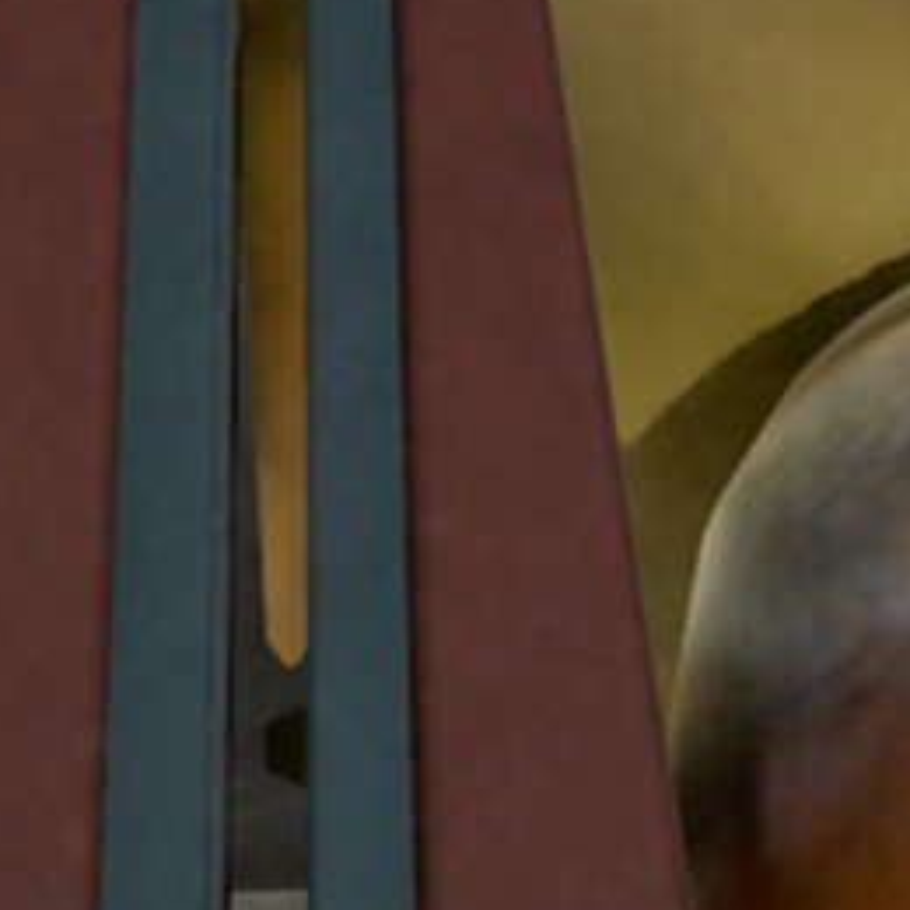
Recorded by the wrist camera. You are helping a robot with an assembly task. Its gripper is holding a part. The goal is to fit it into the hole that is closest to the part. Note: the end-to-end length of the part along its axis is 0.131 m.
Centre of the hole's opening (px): (314, 746)
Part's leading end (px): (290, 658)
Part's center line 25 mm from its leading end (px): (288, 563)
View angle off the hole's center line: 29°
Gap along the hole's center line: 14.8 mm
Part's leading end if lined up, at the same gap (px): (317, 655)
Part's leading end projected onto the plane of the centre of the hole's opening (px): (288, 749)
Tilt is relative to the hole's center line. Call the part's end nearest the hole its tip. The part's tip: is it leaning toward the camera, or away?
away
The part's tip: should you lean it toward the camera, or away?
toward
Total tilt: 16°
